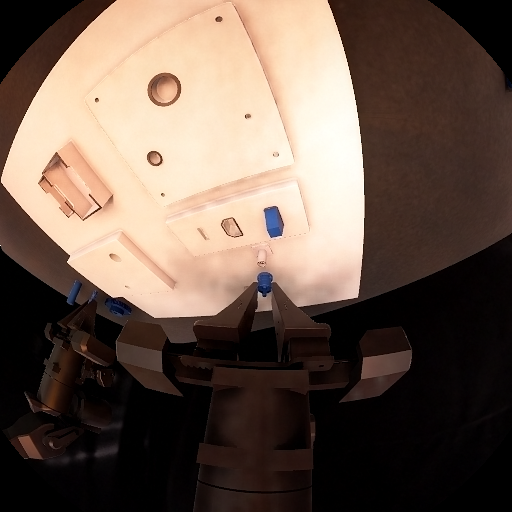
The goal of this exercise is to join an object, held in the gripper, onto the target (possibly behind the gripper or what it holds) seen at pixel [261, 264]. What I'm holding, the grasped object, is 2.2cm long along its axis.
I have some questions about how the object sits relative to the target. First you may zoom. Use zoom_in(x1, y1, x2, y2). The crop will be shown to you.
zoom_in(240, 240, 340, 340)
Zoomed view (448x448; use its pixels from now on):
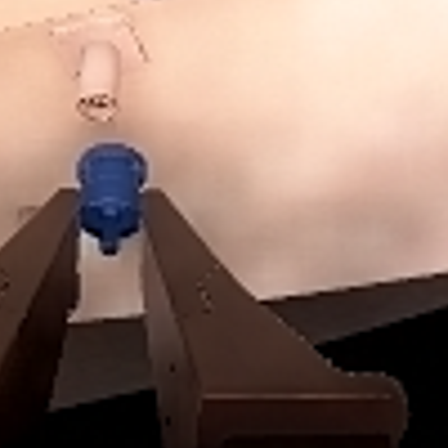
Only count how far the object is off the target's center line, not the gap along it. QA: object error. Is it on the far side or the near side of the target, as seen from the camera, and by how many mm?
Far side, 3.9 mm
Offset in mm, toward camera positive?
-3.9 mm
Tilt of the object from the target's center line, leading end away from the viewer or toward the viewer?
away
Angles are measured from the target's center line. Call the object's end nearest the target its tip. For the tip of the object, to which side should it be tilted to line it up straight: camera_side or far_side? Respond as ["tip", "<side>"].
["tip", "camera_side"]
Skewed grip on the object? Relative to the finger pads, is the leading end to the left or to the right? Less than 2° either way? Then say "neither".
neither
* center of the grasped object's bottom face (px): (112, 165)
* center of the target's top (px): (97, 109)
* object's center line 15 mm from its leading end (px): (110, 223)
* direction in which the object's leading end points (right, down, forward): [0.06, -0.69, 0.72]
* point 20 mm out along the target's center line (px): (94, 191)
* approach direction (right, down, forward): [0.05, -0.78, 0.62]
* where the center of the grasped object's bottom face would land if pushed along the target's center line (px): (113, 120)
